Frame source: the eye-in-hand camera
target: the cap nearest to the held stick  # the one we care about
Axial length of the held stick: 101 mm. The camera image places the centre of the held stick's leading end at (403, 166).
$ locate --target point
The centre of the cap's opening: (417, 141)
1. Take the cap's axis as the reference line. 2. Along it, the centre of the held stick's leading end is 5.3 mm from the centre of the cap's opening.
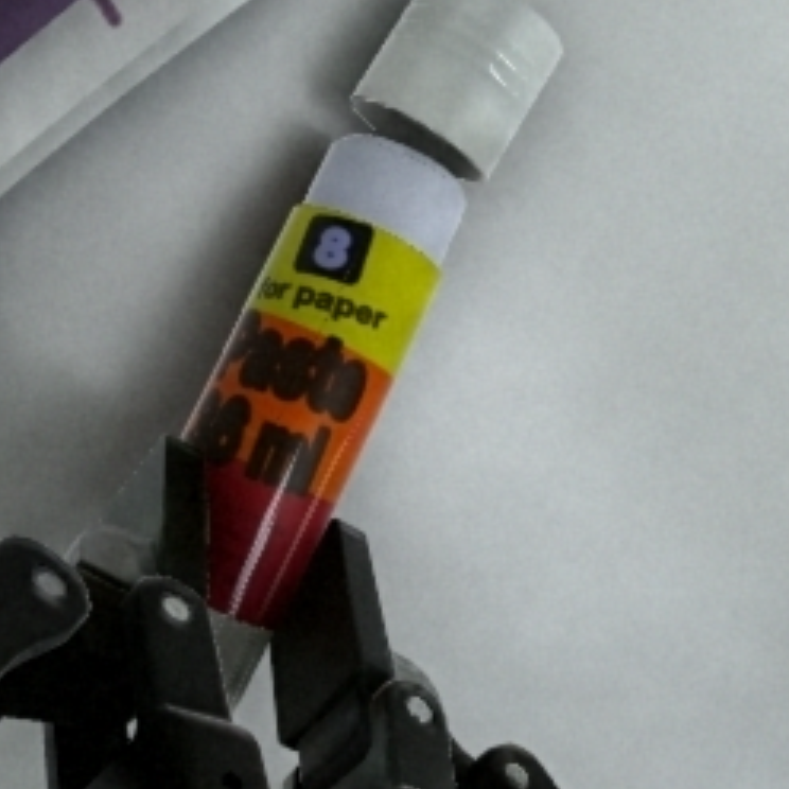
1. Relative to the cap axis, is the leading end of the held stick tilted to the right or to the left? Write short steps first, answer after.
Leading end at (403, 166)
50 mm back along its center line: (284, 417)
If it were straight, that would be at (256, 402)
The difference has a component of 31.7 px to the right
At about 5.69 px/mm, that's 31.7 / 5.69 = 5.6 mm
Its tail end leans asin(5.6 / 50) = 6° that way, so its leading end points to the left
So: Left
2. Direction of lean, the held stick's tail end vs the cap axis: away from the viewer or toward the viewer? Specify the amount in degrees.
Toward, 8°
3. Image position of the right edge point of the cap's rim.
(480, 180)
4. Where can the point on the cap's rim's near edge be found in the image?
(425, 127)
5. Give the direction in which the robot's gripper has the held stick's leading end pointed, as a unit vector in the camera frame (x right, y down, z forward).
[0.43, -0.88, 0.22]
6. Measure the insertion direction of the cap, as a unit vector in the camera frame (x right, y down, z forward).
[0.53, -0.84, 0.08]
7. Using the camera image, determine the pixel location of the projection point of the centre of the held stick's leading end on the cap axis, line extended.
(402, 165)
